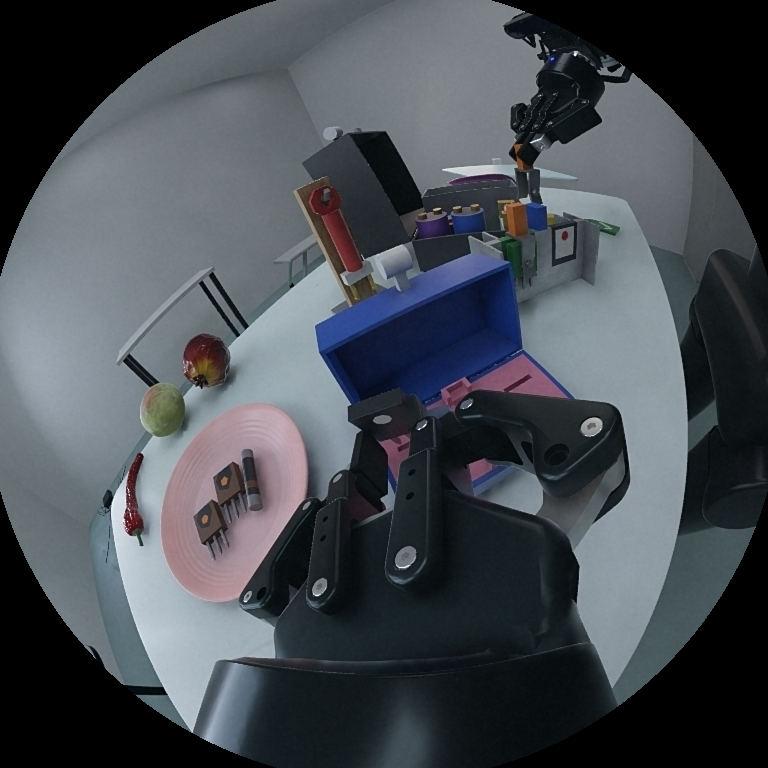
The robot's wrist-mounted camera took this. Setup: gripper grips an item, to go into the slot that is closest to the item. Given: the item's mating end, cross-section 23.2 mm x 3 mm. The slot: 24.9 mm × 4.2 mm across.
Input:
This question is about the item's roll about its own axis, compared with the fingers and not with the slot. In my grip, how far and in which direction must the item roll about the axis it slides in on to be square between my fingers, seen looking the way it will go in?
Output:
16° counterclockwise

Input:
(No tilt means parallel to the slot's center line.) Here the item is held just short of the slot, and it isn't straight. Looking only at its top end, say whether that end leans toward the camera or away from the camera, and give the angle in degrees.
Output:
Toward the camera, 5°

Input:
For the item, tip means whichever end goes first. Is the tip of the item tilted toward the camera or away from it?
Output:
away

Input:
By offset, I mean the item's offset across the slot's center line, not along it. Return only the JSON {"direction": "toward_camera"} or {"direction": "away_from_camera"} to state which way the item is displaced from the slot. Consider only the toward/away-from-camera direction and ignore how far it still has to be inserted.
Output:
{"direction": "toward_camera"}

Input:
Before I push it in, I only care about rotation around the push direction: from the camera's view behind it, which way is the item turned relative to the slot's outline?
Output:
Clockwise

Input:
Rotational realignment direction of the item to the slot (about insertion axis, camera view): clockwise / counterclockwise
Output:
counterclockwise

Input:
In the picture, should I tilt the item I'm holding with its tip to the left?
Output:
Yes
